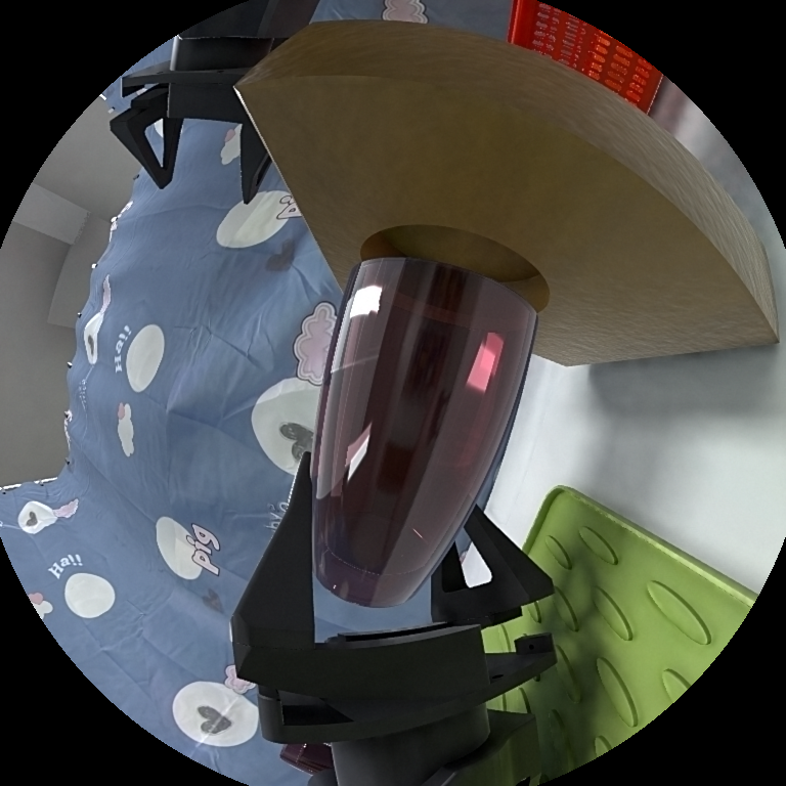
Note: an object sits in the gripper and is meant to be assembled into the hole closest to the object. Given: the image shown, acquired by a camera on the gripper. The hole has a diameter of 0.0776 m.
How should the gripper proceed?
Tilt the object's tail end 3 deg toward the viewer, pivoting on its leading end. Move the object 1.9 mm to the right and 0.8 mm toward the viewer. Then push it straight in.
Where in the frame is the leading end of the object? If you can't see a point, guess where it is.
(443, 301)
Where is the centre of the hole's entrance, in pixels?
(453, 281)
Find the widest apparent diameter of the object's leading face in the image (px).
194
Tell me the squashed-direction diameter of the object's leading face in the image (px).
59
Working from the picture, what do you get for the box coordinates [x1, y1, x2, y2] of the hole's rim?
[360, 224, 550, 318]
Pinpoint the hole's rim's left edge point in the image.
(362, 261)
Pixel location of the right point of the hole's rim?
(541, 310)
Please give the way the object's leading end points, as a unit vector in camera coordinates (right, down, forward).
[0.26, -0.96, -0.06]
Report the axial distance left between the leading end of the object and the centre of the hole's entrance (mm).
9.2
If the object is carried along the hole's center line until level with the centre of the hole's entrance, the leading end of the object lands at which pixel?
(448, 281)
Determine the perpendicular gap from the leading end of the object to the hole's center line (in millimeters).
2.1
